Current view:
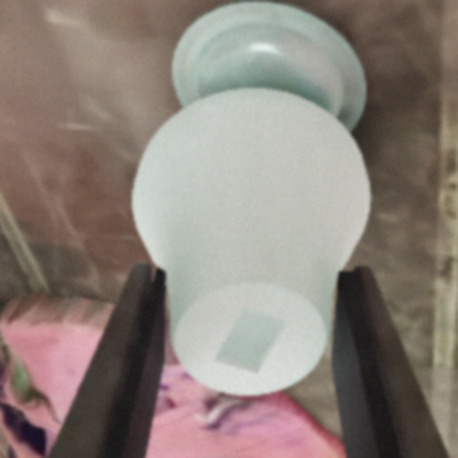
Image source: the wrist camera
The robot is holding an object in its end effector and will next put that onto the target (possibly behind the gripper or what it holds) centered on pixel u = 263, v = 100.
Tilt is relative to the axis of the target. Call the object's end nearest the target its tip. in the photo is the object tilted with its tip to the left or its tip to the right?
left
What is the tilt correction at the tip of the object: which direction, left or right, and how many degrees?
Right, 8°
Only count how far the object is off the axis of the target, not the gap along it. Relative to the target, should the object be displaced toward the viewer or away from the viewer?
Toward the viewer
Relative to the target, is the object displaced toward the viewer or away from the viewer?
Away from the viewer
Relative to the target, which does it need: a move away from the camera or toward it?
toward
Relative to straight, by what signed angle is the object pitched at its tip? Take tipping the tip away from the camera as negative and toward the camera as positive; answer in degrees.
-13°
